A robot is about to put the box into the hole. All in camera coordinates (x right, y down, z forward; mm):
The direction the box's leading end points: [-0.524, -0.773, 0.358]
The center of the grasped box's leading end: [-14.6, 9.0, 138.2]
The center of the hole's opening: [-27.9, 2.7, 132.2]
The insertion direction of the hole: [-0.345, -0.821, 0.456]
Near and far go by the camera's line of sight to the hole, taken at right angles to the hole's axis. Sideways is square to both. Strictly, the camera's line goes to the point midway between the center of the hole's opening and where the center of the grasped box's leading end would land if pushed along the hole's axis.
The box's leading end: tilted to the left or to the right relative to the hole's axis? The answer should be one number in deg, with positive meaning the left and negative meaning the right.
11

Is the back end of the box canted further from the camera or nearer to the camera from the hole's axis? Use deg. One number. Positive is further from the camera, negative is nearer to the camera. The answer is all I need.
4

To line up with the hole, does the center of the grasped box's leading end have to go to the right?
No

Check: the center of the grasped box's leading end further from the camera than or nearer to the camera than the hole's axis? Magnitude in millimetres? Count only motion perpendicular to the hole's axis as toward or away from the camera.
8.4 mm further
